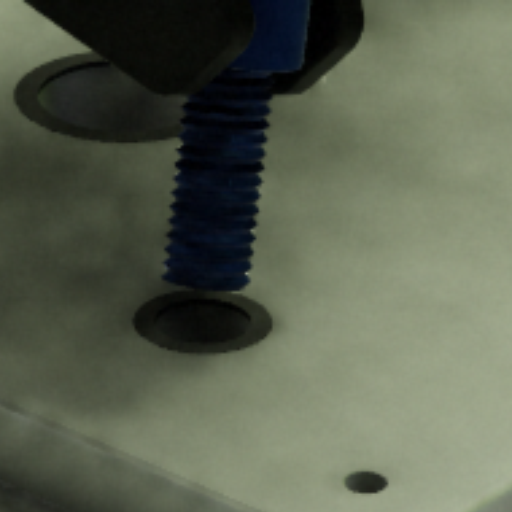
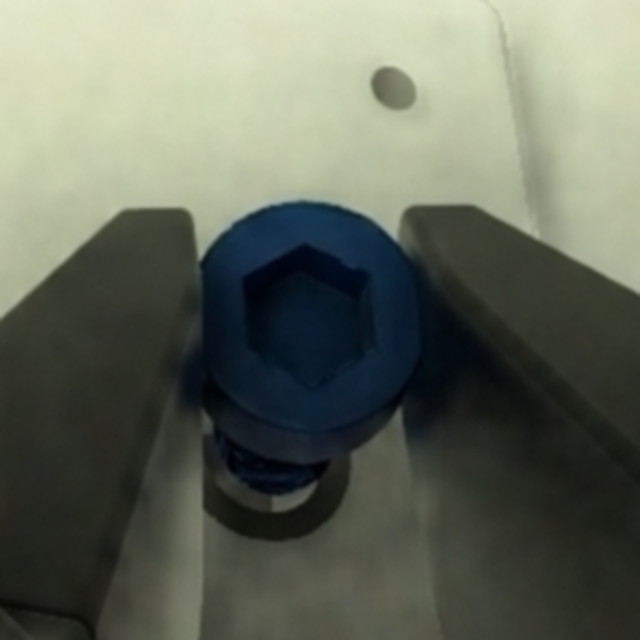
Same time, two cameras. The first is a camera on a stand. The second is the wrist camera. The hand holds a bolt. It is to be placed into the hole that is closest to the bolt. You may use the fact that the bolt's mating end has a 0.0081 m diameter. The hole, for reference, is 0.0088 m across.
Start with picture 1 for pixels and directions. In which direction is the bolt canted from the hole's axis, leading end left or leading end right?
left

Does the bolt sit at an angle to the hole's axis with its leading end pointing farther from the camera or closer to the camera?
closer

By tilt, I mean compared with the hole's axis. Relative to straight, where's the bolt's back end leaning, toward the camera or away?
It's leaning away from the camera.

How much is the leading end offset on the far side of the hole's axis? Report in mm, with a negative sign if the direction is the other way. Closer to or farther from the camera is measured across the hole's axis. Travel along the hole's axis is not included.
0.6
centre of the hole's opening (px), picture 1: [203, 321]
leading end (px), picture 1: [205, 283]
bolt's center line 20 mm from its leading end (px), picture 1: [231, 64]
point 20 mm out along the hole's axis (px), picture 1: [205, 121]
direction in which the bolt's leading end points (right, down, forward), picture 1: [-0.13, 0.97, 0.21]
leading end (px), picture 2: [275, 432]
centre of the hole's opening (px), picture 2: [263, 447]
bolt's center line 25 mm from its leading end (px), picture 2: [303, 329]
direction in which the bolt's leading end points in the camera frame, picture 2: [0.01, 0.41, 0.91]
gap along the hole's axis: 3.5 mm
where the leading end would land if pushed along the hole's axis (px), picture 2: [256, 450]
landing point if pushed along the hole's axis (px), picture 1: [204, 318]

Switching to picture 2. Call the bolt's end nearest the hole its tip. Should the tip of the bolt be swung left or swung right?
It should be swung left.
